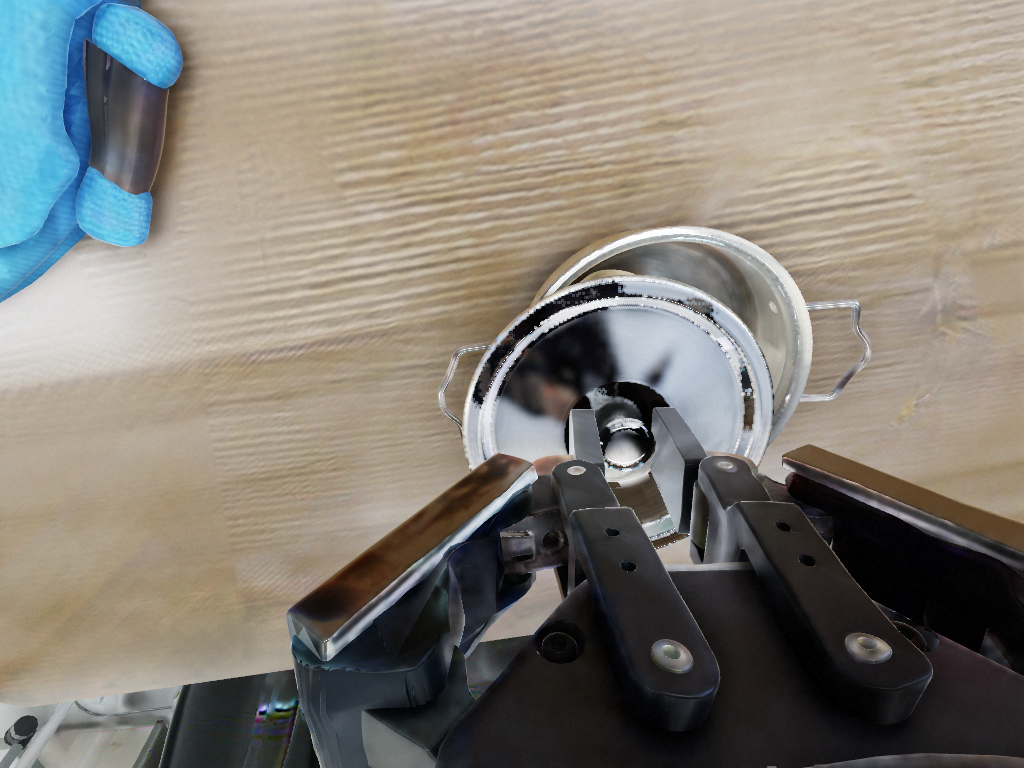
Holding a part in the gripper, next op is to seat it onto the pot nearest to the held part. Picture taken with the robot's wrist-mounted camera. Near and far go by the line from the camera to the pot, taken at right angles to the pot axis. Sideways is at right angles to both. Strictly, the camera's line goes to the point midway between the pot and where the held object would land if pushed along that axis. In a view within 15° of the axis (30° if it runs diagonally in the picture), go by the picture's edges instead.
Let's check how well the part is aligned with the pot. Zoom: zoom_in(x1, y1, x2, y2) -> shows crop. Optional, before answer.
zoom_in(220, 110, 830, 720)
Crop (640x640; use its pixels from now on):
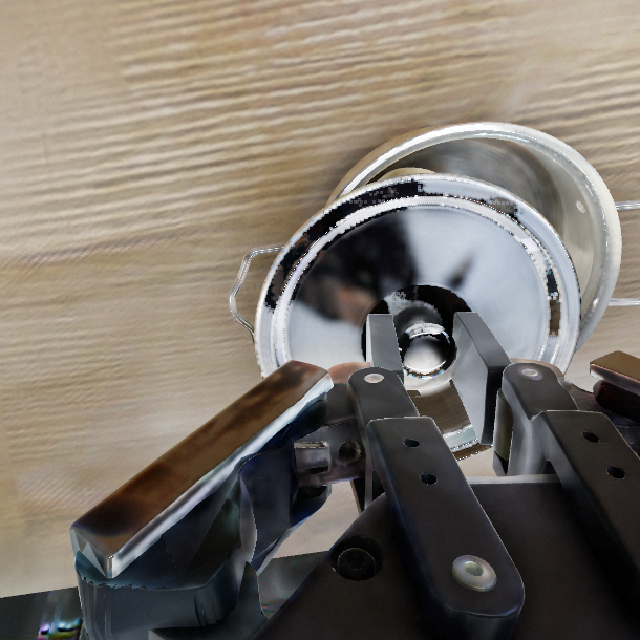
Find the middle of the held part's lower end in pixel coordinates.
(416, 332)
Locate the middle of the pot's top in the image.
(462, 286)
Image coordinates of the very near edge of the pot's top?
(388, 149)
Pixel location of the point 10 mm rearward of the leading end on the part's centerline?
(423, 348)
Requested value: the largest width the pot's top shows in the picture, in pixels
332
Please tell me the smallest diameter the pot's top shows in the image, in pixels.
275
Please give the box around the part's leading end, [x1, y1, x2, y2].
[278, 197, 553, 445]
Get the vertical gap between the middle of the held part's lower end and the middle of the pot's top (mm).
6
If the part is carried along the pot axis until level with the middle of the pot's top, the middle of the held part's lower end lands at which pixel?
(411, 322)
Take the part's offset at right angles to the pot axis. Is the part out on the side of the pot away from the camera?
Yes
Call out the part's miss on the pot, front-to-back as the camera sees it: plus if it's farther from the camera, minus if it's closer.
+3 mm
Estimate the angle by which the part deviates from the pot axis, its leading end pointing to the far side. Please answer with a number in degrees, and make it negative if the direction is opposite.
5
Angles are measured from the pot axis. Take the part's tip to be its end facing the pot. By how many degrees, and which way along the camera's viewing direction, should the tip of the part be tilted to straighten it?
5° toward the camera
